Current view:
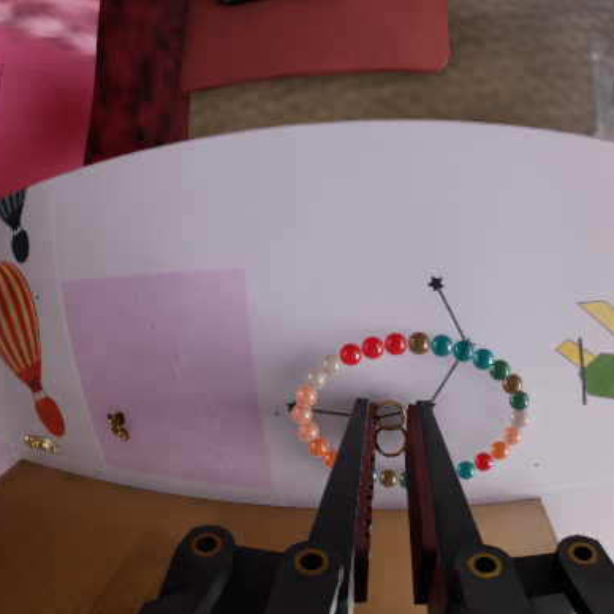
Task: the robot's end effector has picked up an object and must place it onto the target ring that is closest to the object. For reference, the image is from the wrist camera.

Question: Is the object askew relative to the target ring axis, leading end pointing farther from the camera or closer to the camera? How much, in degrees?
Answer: Farther, 22 degrees
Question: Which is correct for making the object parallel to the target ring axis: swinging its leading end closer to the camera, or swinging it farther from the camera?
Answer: Closer
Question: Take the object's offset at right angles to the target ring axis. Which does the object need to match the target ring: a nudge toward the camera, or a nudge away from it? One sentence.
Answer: It needs a nudge toward the camera.
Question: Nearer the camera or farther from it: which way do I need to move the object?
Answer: Nearer the camera.
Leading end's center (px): (389, 439)
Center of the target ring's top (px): (389, 418)
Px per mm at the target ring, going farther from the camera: 2.3
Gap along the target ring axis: 0.0049 m
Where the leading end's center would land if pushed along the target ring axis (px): (389, 432)
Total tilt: 22 degrees
